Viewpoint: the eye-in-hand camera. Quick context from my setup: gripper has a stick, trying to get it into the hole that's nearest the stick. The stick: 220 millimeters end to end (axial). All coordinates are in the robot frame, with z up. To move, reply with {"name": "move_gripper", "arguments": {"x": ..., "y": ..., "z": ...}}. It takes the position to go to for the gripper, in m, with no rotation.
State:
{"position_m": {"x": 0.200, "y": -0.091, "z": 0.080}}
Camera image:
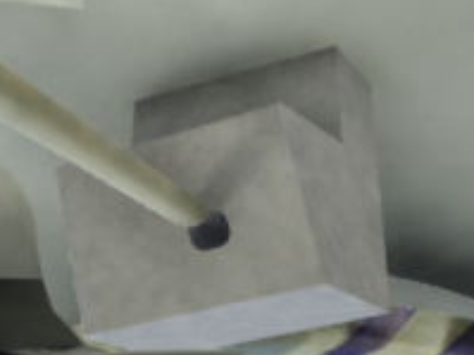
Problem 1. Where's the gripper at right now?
{"x": 0.200, "y": -0.091, "z": 0.080}
